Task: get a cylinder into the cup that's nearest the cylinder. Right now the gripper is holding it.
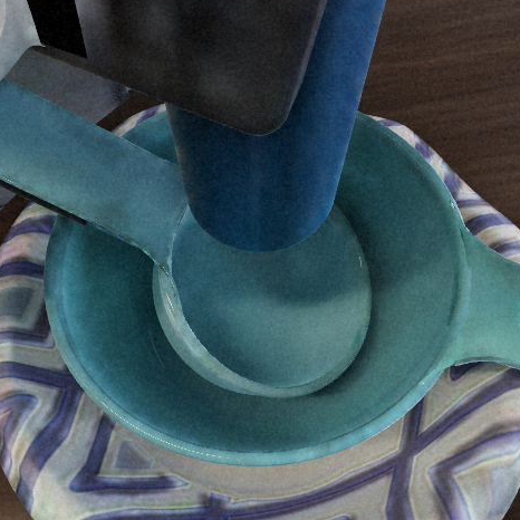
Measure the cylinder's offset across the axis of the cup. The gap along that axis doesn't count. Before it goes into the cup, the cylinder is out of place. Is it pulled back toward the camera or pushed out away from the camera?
Pushed out
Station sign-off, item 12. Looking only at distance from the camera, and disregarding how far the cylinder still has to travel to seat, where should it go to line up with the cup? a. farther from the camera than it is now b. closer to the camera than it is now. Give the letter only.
b
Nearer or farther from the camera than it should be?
farther
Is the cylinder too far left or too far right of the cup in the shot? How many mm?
Right, 1.3 mm
